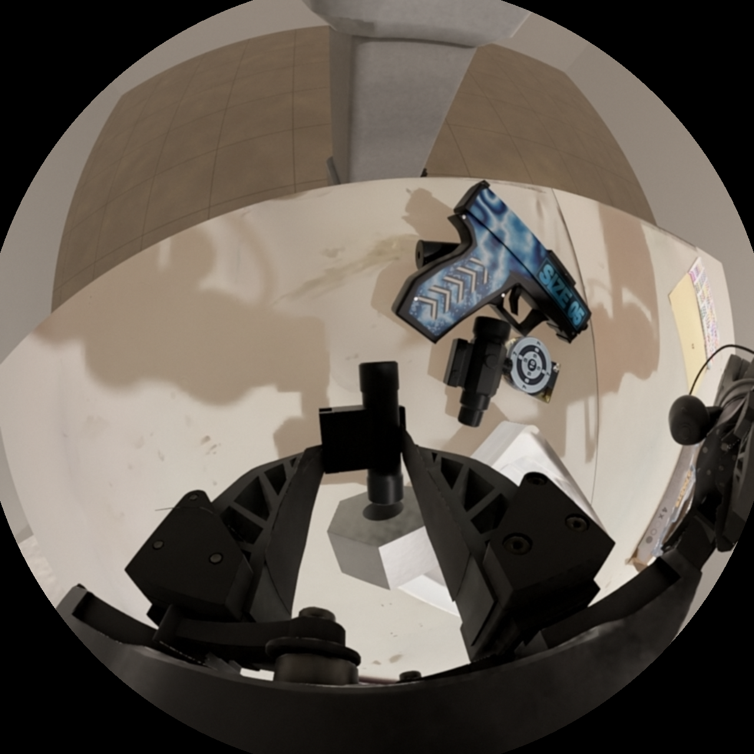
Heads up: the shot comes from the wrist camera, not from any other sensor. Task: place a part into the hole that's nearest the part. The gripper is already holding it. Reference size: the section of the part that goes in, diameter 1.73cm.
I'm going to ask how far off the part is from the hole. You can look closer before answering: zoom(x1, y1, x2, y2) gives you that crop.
zoom(310, 380, 500, 570)
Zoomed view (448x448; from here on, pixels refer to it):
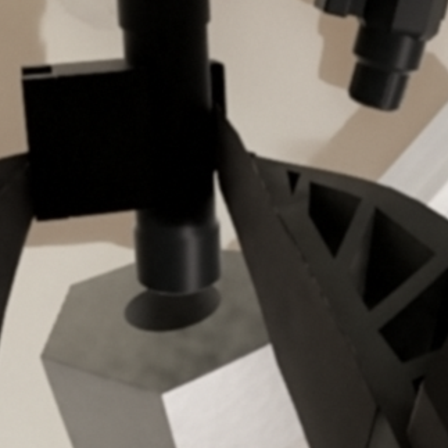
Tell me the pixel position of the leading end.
(179, 277)
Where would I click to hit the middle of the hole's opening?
(172, 304)
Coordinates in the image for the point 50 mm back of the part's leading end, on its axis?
(165, 32)
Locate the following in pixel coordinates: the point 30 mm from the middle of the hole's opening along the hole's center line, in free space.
(144, 179)
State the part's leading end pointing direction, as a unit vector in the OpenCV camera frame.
[0.06, 1.00, 0.04]
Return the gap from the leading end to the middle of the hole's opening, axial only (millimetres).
9.2 mm
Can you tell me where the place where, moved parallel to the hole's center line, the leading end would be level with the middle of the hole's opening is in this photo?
(187, 314)
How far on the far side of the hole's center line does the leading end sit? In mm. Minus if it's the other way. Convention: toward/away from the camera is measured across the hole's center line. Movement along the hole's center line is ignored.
-5.2
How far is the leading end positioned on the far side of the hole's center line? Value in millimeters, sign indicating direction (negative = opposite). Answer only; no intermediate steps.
-5.2
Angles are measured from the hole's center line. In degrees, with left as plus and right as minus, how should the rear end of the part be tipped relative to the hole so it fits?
+8°
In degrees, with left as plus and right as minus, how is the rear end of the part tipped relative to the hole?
-8°
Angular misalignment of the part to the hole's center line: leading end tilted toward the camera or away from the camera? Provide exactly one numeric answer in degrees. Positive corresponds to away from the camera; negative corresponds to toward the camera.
0
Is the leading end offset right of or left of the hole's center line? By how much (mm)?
right, 2.7 mm
